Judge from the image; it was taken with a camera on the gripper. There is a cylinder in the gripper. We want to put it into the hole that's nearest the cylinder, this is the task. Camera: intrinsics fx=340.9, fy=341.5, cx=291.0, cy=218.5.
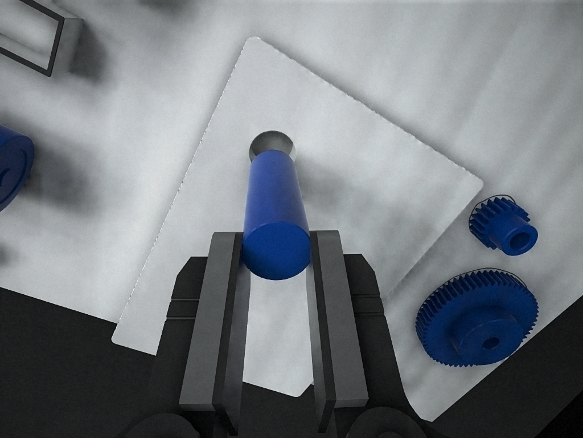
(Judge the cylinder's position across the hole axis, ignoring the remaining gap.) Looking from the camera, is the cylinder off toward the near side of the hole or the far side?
Far side

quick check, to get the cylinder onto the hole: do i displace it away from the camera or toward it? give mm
toward the camera, 3.2 mm

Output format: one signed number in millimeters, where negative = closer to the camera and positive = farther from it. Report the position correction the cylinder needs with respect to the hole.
-3.2
